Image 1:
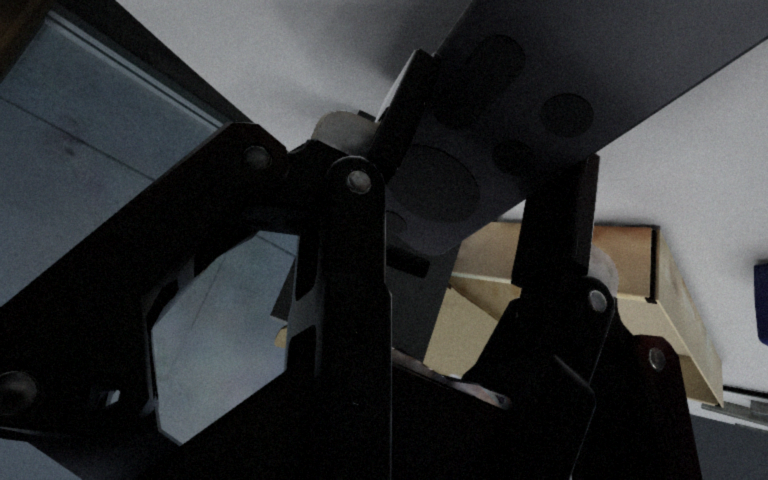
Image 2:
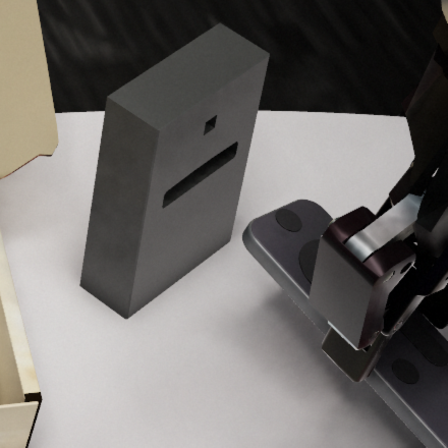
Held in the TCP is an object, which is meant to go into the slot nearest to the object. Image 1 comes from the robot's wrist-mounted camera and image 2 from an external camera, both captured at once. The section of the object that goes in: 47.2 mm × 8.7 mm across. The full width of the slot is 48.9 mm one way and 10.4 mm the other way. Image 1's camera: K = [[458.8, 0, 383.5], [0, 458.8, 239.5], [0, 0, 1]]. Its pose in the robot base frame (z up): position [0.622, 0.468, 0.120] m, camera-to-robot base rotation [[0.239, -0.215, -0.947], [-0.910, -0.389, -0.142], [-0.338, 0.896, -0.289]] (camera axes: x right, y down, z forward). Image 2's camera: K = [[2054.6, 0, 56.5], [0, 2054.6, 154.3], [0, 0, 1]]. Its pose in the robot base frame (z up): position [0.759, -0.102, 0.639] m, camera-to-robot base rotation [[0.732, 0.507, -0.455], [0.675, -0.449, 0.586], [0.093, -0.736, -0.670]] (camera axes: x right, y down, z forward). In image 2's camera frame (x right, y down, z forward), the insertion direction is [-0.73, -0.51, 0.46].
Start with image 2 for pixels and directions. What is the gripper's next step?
Tilt the object's rear end 13° toward the top of the picture and 5° to the near side, pivoting on its leading end. Turn it 11° counterclockwise, as seen from its rear end. Move the object 2.5 mm toward the bottom of the picture and 6.5 mm to the near side. Then guide it straight in.
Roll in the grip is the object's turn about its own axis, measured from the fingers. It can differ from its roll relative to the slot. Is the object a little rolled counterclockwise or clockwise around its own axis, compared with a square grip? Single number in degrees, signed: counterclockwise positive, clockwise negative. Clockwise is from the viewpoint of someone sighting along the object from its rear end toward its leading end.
-11
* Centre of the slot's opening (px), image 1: [381, 251]
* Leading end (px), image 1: [389, 222]
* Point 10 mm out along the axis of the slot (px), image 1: [386, 247]
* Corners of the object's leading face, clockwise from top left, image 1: [355, 187], [430, 242], [422, 256], [345, 201]
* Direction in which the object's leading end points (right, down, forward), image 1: [-0.40, 0.37, 0.84]
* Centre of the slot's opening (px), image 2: [200, 173]
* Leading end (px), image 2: [271, 213]
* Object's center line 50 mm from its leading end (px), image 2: [352, 301]
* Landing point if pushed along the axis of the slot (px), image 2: [209, 172]
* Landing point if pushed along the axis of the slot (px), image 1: [371, 240]
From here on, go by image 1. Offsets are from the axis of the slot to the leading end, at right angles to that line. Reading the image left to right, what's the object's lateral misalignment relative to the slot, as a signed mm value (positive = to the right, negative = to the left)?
-4.9 mm
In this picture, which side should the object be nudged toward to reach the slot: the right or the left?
It should be nudged toward the right.
